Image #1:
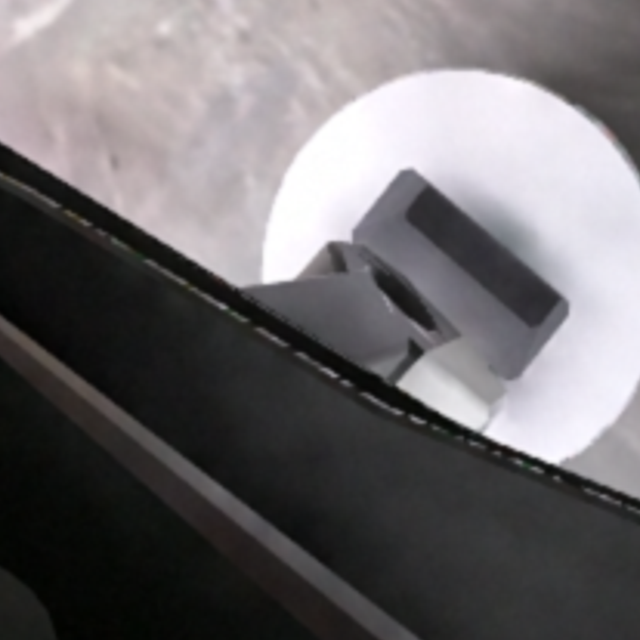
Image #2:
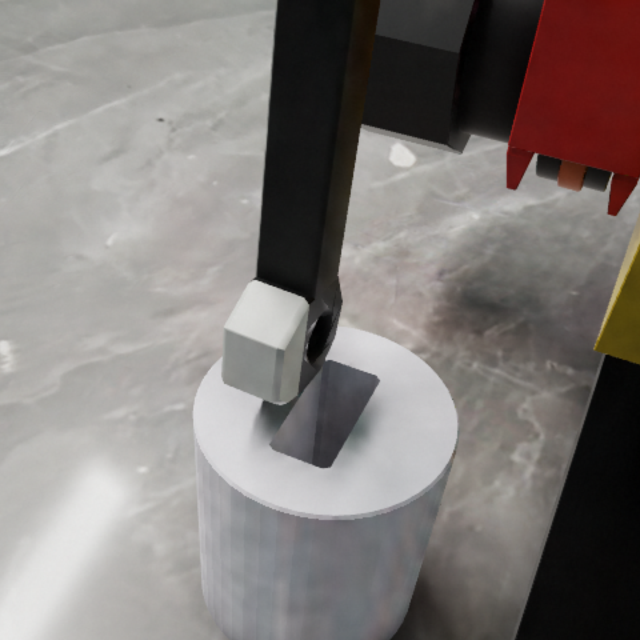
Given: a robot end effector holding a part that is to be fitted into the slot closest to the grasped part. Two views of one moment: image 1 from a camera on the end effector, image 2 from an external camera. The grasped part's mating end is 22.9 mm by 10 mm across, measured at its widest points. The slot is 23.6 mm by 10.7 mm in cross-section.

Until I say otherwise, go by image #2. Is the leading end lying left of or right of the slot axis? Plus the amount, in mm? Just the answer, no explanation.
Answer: left, 8 mm
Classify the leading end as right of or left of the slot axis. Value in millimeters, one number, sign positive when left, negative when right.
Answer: 8
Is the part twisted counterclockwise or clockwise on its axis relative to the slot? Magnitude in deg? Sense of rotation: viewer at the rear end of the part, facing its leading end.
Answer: clockwise, 3°
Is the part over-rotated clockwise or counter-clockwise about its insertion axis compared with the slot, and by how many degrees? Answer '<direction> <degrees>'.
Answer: clockwise 3
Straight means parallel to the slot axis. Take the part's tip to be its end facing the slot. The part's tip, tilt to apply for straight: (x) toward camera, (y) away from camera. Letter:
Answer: y
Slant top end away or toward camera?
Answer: toward
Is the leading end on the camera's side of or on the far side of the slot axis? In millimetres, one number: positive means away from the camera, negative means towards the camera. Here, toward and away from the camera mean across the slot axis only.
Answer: 2
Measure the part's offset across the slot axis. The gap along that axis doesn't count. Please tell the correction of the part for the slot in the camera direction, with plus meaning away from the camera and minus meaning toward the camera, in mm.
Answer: -2 mm
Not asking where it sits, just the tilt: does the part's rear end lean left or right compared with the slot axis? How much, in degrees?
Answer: right, 2°
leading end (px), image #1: (407, 344)
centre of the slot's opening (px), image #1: (458, 272)
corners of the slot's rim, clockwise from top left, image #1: (406, 162), (575, 306), (512, 386), (345, 238)
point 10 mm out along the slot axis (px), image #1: (446, 283)
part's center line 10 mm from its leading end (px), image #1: (382, 354)
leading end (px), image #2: (279, 378)
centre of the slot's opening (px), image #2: (326, 411)
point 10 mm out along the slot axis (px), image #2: (332, 366)
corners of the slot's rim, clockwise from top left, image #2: (325, 357), (382, 377), (328, 471), (266, 447)
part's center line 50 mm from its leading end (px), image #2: (315, 53)
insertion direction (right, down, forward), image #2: [-0.04, 0.61, 0.79]
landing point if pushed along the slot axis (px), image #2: (278, 397)
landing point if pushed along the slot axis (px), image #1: (413, 338)
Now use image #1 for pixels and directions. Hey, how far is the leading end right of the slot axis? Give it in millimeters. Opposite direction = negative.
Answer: -5
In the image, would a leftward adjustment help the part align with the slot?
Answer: No
